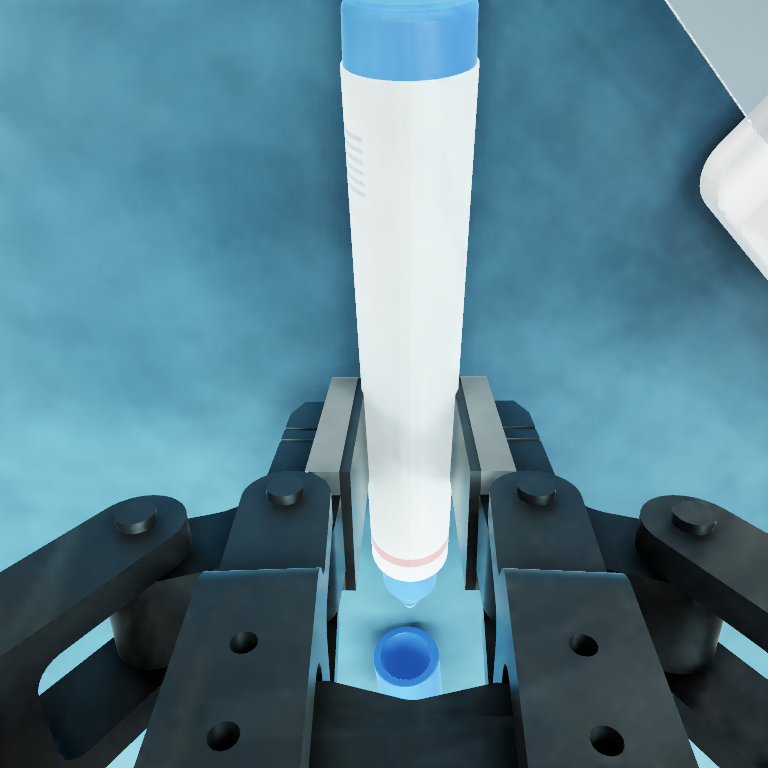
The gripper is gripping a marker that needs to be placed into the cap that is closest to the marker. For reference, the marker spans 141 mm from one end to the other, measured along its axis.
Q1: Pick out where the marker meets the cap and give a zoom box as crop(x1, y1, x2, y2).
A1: crop(320, 510, 520, 710)
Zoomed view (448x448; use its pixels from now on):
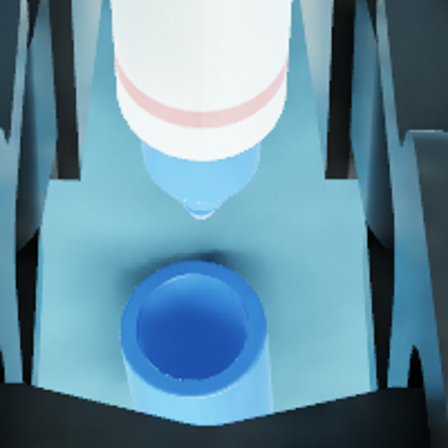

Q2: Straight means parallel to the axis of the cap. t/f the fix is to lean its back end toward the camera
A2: false

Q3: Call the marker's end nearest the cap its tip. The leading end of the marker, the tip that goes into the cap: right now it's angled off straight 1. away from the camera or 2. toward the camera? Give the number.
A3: 1

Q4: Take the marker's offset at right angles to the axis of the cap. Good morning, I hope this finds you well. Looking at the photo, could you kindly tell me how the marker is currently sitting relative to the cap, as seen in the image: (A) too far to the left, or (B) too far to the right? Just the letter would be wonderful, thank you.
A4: B
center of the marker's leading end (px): (201,213)
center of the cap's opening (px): (192,325)
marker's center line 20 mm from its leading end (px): (201,116)
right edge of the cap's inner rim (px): (246,318)
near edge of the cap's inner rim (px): (199,378)
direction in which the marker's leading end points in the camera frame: [0.03, 0.75, 0.66]
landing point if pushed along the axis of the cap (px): (215,324)
